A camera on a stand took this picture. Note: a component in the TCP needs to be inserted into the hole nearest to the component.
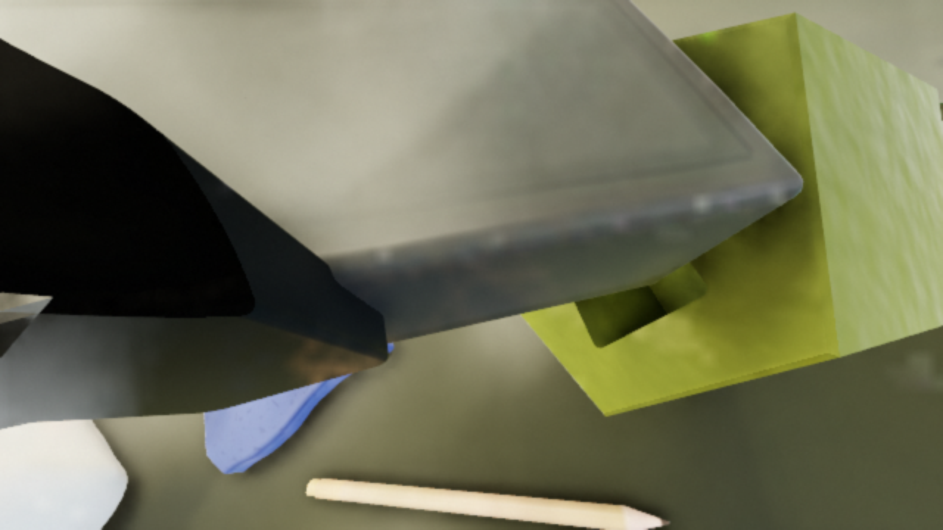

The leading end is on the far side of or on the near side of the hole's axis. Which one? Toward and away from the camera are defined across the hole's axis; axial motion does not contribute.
near side
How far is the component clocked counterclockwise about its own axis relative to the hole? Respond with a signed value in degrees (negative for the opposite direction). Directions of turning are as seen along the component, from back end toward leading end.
-6
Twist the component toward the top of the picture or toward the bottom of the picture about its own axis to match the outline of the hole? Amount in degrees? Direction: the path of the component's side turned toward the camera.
6 degrees up
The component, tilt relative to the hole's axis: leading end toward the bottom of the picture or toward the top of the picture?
up
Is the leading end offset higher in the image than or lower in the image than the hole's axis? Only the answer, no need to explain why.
higher
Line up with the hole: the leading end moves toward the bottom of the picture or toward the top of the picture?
down
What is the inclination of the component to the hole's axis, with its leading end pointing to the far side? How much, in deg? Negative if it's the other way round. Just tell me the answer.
-8
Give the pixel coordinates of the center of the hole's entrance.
(589, 232)
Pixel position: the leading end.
(639, 139)
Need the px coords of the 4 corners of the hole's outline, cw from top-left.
(581, 116), (711, 291), (597, 352), (528, 203)
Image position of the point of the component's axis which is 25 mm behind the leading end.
(518, 153)
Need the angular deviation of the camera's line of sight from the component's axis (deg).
49
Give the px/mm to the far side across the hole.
2.8
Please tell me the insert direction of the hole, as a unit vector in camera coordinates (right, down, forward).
[0.93, -0.03, 0.37]
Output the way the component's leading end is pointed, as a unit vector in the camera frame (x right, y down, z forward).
[0.97, -0.18, 0.18]
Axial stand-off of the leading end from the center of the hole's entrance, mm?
5 mm
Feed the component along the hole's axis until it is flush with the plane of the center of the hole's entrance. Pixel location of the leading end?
(658, 143)
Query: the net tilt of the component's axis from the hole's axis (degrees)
14
